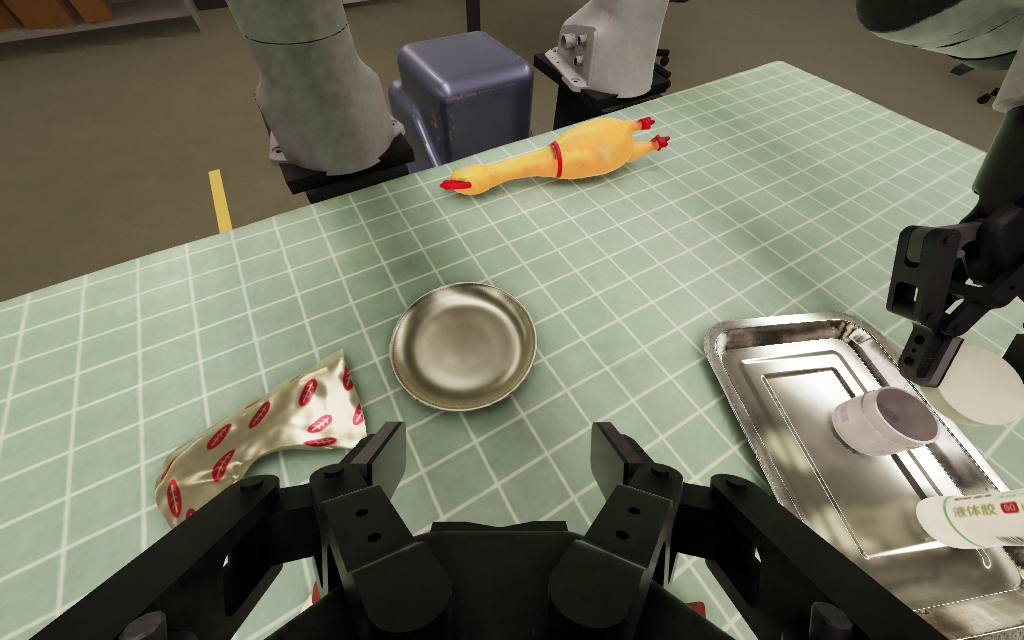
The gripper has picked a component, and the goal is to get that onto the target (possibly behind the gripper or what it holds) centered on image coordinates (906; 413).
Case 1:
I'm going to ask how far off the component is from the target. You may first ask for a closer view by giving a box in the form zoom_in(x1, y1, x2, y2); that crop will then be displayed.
zoom_in(784, 260, 1024, 500)
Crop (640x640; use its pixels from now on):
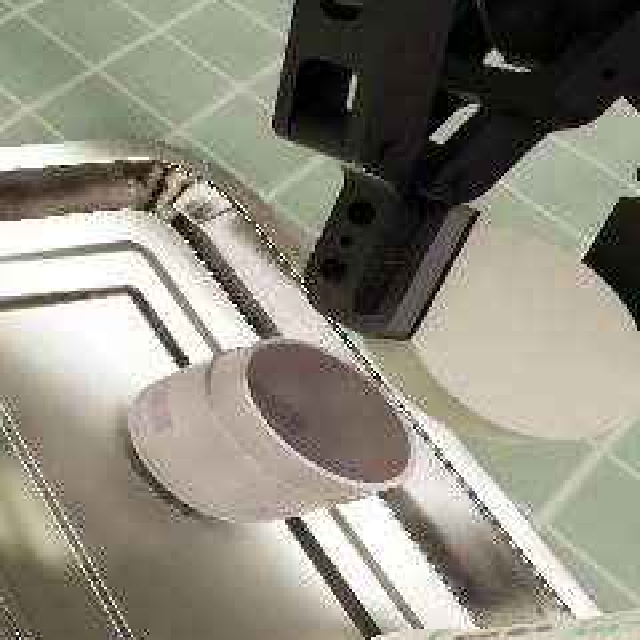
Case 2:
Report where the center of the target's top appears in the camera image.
(326,409)
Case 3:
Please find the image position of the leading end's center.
(470,336)
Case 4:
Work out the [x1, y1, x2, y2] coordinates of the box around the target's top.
[239, 337, 417, 489]
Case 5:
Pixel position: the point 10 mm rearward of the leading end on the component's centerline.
(516,331)
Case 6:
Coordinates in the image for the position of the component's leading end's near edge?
(373,363)
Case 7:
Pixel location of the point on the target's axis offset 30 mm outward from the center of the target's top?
(437,373)
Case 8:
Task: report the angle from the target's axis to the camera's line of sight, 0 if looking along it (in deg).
52
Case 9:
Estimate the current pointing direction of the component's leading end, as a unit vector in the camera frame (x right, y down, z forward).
[0.08, 0.29, 0.95]
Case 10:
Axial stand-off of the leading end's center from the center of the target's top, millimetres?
38.8 mm
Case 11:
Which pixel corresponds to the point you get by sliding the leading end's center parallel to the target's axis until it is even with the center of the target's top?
(324,387)
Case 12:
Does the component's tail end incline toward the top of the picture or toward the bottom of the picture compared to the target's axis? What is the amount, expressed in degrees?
14° down
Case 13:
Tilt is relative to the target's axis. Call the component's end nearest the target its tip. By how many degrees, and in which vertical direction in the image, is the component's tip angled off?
14° up
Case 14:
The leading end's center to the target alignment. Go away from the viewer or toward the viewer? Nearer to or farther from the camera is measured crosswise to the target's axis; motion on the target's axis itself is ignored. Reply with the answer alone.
Toward
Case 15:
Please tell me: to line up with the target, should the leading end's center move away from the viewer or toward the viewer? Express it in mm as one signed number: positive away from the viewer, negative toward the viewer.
-5.6
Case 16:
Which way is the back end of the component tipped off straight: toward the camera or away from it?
The back end is tipped toward the camera.
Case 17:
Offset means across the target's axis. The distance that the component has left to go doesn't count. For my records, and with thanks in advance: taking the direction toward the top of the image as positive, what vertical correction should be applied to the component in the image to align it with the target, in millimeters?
-5.5 mm
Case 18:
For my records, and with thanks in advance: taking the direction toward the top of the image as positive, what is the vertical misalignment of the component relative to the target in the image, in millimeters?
+5.5 mm
